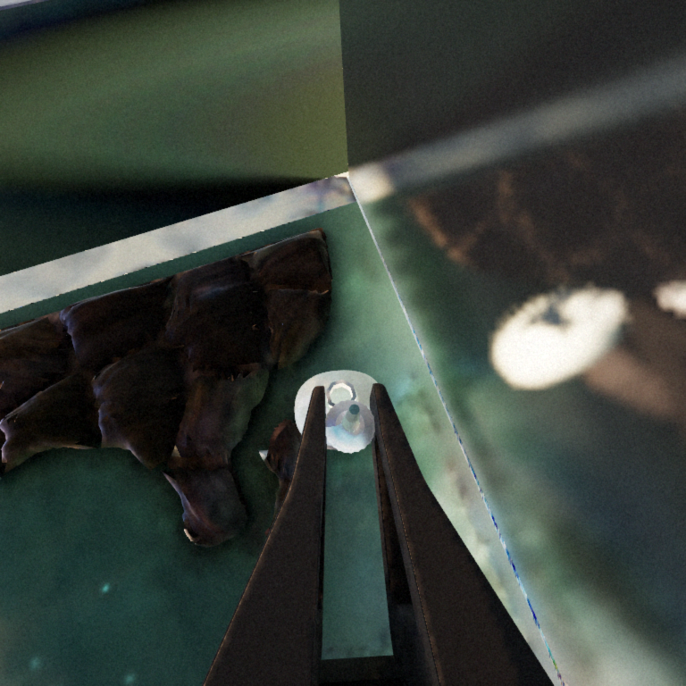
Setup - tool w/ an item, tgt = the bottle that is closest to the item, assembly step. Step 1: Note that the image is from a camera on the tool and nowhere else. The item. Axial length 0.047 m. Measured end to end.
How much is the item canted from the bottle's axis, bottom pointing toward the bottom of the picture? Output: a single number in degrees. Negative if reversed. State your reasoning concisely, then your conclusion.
Bottom at [349, 428]
30 mm back along its center line: [351, 417]
If it were straight, that would be at [352, 417]
The difference has a component of 0.2 px toward the bottom of the picture
At about 3.96 px/mm, that's 0.2 / 3.96 = 0.1 mm
Its rear end leans asin(0.1 / 30) = 0° that way
Final answer: 0
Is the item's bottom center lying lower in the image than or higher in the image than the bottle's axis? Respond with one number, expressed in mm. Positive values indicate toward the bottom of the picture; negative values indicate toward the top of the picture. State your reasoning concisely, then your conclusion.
Bottom at [349, 428], bottle at [341, 394]
Gap along the axis ≈ 18.8 mm
Pushed straight on, it lands at [347, 432]
Its miss has a component of 37.8 px toward the bottom of the picture
Scale that way ≈ 2.56 px/mm
Offset = 37.8 / 2.56 = 14.8 mm
Final answer: 14.8
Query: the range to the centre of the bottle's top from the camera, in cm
14.3 cm
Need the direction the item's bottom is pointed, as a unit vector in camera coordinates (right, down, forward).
[-0.01, 0.32, 0.95]
